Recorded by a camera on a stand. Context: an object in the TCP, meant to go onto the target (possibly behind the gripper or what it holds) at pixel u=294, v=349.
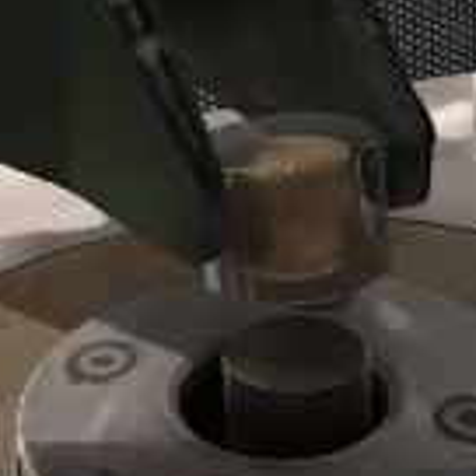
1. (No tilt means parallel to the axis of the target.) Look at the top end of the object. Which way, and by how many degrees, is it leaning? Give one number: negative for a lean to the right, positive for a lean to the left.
+3°
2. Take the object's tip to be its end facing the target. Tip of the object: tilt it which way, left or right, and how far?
3° to the left
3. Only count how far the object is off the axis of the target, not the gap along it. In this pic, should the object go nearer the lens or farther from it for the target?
Nearer
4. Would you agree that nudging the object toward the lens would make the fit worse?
No
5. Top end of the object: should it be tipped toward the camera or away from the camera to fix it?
toward
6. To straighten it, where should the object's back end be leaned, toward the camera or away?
It should be leaned toward the camera.
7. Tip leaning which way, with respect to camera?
Toward the camera.
